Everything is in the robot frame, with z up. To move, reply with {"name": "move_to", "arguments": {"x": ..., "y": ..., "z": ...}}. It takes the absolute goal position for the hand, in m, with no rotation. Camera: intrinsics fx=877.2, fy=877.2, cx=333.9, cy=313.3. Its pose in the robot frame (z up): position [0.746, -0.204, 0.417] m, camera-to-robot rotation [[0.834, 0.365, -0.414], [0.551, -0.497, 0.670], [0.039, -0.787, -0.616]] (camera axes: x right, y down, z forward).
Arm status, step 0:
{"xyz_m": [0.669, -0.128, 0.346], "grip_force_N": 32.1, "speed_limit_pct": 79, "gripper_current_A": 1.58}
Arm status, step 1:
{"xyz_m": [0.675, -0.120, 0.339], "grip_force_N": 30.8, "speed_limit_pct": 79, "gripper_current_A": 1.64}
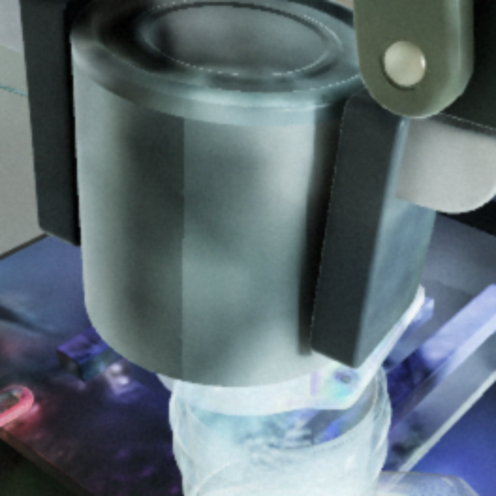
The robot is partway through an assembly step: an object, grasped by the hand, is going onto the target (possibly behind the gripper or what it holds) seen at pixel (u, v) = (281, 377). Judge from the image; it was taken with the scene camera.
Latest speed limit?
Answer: 79%
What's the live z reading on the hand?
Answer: 0.339 m
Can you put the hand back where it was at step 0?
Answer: {"name": "move_to", "arguments": {"x": 0.669, "y": -0.128, "z": 0.346}}
